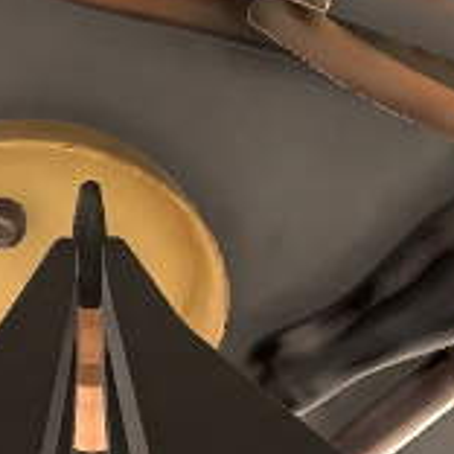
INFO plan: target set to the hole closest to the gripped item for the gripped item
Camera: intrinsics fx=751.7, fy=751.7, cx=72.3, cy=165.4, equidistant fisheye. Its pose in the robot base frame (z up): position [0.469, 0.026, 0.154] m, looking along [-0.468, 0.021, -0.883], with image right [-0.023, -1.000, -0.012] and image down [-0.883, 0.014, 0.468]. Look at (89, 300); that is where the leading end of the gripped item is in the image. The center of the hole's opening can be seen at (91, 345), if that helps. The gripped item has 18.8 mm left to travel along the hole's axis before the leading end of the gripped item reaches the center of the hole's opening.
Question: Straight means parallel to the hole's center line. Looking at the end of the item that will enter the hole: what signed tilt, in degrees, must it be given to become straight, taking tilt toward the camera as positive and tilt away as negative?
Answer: -5°
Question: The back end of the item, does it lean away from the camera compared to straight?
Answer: Yes
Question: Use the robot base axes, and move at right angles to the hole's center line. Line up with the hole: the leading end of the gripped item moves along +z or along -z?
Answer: -z
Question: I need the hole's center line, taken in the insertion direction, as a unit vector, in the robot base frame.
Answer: [-0.97, 0.00, -0.24]
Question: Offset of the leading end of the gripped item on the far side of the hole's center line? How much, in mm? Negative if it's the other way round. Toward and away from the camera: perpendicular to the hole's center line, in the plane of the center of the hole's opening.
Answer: -4
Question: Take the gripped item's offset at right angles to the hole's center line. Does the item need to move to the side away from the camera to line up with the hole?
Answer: Yes
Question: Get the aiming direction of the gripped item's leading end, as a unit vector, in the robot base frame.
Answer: [-0.99, 0.01, -0.16]
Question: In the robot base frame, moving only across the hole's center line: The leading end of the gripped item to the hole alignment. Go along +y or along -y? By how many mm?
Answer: 0 mm
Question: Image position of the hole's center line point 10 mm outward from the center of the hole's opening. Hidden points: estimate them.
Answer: (91, 313)
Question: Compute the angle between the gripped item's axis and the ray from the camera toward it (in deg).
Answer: 43
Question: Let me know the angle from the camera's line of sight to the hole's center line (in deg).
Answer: 34
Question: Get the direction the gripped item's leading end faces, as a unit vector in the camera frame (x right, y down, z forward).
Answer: [0.02, 0.80, 0.60]
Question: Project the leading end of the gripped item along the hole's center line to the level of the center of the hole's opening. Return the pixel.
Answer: (90, 363)
